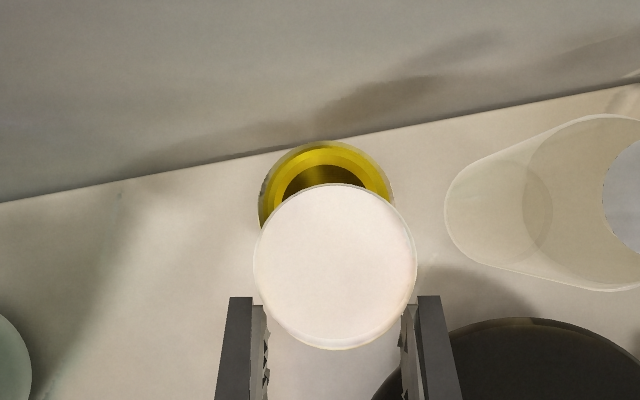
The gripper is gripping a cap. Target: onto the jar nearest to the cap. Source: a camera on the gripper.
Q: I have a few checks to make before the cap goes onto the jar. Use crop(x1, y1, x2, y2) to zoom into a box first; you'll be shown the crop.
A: crop(130, 10, 520, 400)
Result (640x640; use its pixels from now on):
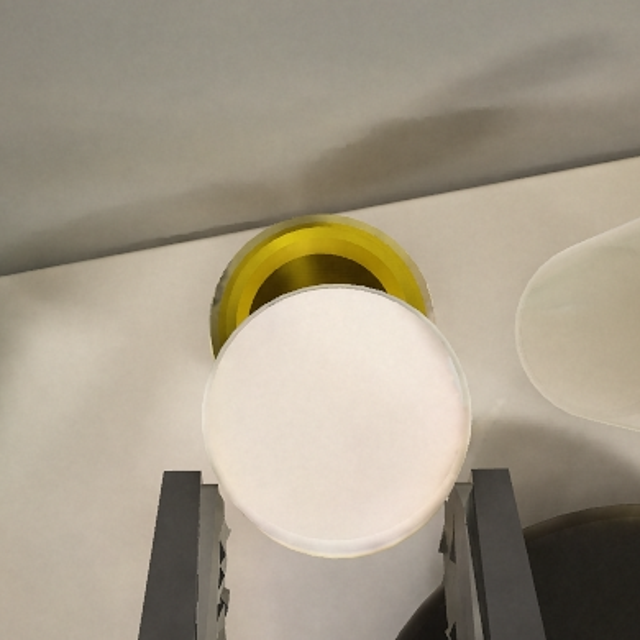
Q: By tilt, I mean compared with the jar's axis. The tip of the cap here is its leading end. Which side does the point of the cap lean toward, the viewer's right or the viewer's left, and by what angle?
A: The viewer's right, 3°
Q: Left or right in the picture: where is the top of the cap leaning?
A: Left
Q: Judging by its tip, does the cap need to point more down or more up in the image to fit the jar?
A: up
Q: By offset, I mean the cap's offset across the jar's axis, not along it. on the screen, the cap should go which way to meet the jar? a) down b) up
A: b
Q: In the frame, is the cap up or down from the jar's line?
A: It's down from the line in the frame.
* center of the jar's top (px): (322, 323)
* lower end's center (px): (338, 430)
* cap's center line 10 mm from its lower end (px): (336, 416)
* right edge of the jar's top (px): (420, 323)
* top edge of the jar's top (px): (322, 226)
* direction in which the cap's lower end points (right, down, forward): [0.05, 0.27, 0.96]
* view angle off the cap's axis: 10°
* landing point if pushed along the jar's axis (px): (337, 426)
